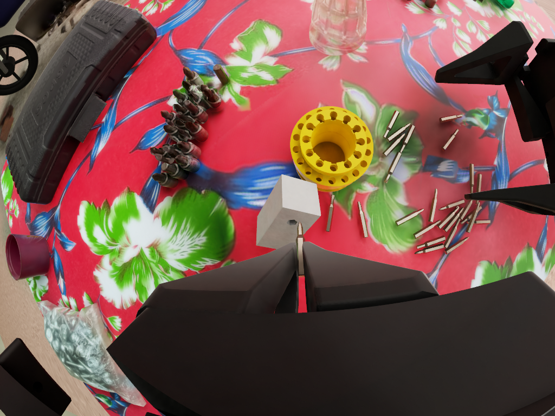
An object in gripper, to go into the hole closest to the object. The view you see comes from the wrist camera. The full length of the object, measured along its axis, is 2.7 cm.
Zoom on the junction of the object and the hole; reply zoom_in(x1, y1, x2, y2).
zoom_in(230, 180, 340, 290)
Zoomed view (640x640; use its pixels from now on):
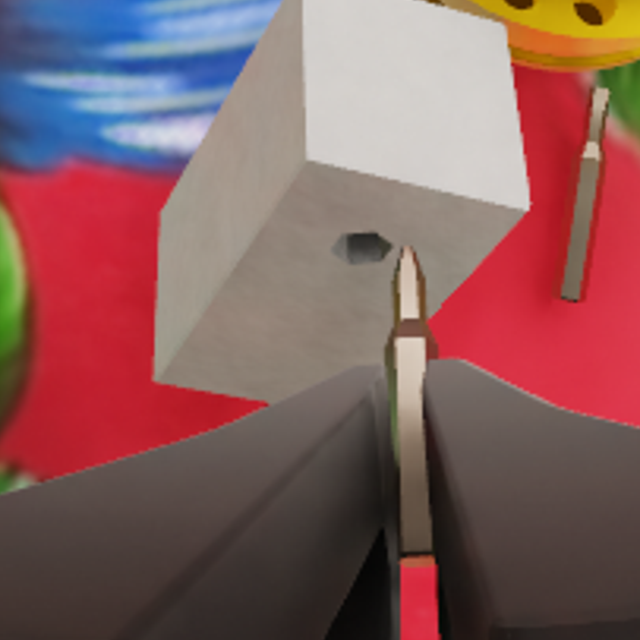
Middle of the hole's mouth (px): (361, 248)
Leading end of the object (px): (407, 248)
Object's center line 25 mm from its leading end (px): (418, 537)
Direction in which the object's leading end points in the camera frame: [0.00, -0.87, 0.49]
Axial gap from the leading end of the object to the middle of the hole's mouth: 4.7 mm
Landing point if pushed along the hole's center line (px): (403, 202)
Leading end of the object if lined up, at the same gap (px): (363, 293)
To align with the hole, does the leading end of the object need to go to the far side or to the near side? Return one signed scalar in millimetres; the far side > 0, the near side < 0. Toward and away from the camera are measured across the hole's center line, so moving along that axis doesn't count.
+6.8
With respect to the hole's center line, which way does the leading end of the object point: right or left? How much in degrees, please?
Right, 1°
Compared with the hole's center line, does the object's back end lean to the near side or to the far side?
Far side
